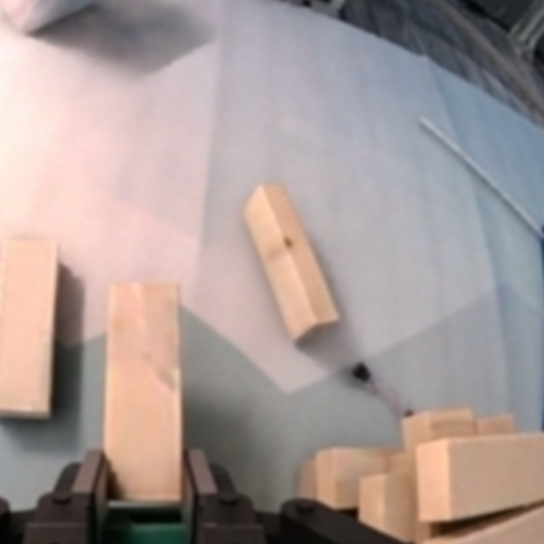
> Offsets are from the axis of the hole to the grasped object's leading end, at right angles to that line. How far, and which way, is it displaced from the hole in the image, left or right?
9 mm left

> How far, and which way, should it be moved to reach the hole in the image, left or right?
9 mm right

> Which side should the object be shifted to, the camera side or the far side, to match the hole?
The camera side, 3 mm.

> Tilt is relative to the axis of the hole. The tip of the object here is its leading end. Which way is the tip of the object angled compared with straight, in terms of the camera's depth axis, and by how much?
Toward the camera, 11°

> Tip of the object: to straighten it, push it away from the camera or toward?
Away
